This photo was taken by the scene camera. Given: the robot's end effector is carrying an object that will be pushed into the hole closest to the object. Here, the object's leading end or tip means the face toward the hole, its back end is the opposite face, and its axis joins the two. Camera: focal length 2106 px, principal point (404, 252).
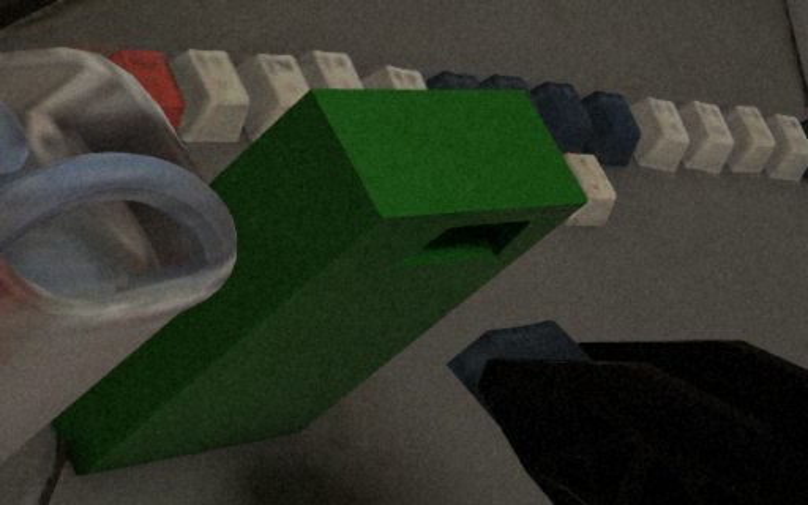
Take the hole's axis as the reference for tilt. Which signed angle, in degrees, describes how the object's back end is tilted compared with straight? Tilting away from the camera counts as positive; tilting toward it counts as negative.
-6°

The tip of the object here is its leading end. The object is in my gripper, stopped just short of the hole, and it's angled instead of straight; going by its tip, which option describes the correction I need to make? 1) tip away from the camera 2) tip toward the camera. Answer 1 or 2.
2

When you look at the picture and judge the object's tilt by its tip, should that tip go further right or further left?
The tip should go further right.

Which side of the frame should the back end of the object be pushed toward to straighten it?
Left

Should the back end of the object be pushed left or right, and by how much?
Left, 10°

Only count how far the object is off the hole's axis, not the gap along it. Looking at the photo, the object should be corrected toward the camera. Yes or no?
Yes

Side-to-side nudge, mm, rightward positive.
3.0 mm
